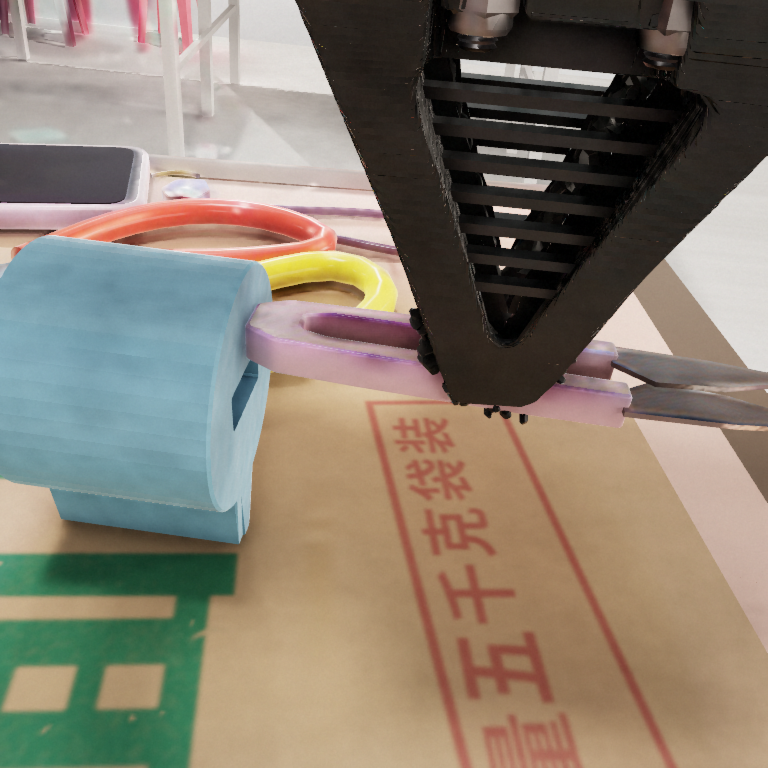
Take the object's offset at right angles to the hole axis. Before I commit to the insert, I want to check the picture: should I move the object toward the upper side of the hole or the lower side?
Move it toward the lower side in the picture.
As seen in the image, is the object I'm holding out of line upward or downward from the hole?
upward
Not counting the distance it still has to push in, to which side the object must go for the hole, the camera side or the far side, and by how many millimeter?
To the far side, 4.2 mm.
